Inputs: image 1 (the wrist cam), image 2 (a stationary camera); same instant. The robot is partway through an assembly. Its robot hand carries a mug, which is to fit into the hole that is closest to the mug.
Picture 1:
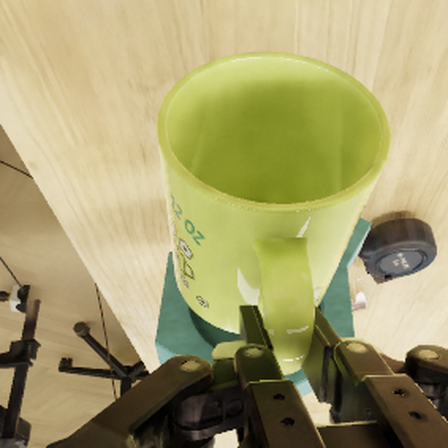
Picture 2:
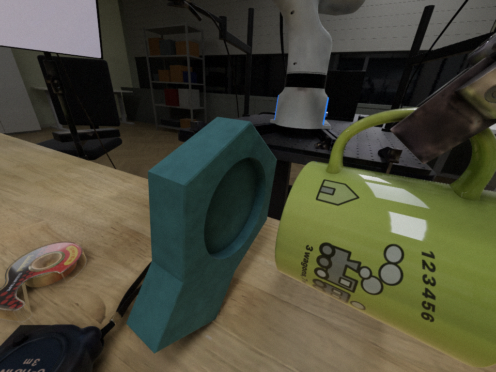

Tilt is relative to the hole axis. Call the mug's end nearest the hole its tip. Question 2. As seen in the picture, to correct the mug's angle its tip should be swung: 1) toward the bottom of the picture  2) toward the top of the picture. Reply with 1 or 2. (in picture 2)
2
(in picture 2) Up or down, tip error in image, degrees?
Down 2°
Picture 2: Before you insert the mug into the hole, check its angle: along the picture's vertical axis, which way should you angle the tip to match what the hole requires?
Up
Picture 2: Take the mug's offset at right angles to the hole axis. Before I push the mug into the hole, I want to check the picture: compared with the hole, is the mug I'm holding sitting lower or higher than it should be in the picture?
higher
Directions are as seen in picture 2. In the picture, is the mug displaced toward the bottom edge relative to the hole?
No
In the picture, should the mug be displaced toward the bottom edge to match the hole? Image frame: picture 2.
Yes
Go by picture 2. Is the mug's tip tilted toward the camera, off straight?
No.
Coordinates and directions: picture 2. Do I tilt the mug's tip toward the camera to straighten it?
Yes.
